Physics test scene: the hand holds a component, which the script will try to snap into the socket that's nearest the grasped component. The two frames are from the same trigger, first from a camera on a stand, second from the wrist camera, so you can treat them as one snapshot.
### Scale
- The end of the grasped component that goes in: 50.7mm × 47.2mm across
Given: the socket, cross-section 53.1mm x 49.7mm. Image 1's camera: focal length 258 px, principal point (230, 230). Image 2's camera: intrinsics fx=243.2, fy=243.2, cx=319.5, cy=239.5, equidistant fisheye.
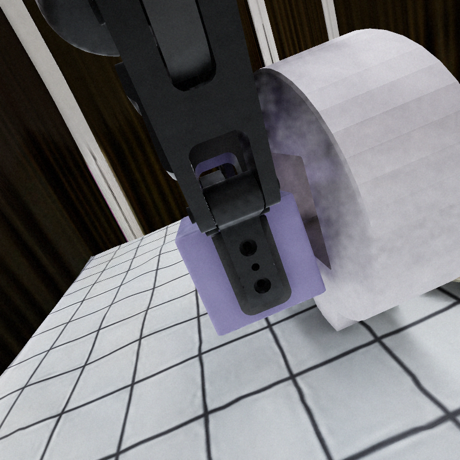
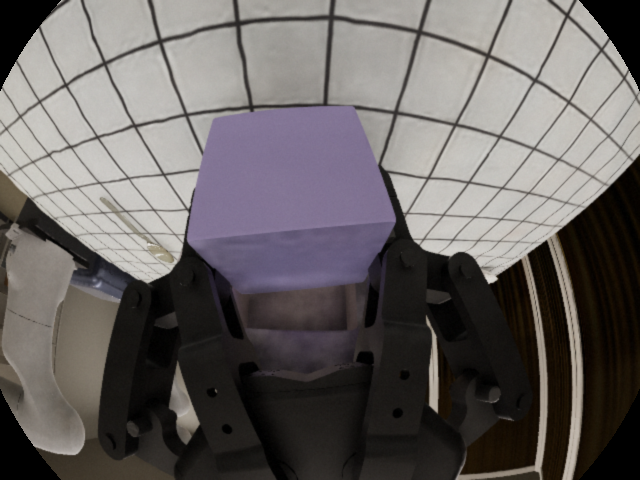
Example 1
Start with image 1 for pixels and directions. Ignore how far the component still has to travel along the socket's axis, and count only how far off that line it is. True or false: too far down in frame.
True
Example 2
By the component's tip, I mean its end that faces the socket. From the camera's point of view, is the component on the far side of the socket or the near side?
The far side
